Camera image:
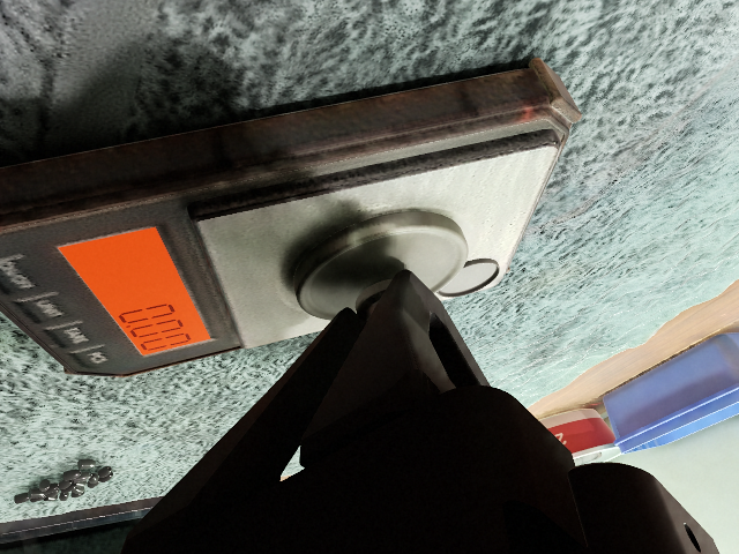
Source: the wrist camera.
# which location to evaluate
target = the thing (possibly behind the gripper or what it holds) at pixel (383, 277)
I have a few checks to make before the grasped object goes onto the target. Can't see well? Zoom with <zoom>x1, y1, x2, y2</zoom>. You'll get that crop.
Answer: <zoom>200, 130, 510, 440</zoom>
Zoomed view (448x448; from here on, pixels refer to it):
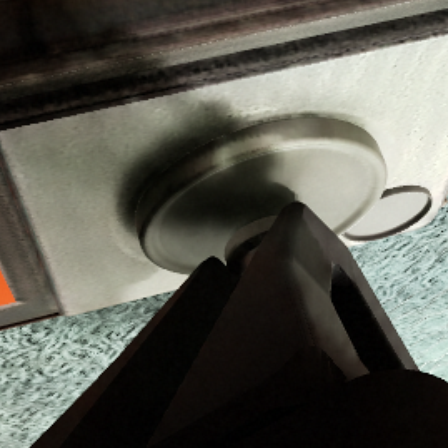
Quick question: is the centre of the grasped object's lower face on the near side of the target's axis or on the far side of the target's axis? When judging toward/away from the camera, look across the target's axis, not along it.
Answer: far side
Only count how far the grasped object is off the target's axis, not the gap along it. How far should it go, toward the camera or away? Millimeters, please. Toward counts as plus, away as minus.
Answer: +2.6 mm
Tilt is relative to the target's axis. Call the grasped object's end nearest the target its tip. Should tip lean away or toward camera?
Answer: toward
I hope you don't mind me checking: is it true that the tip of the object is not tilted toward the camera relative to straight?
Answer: Yes
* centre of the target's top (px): [265, 212]
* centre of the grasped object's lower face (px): [269, 242]
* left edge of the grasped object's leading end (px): [224, 257]
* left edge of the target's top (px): [143, 253]
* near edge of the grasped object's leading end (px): [261, 217]
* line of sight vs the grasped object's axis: 57 deg
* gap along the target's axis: 4.6 mm
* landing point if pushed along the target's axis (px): [262, 220]
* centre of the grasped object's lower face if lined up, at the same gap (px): [272, 235]
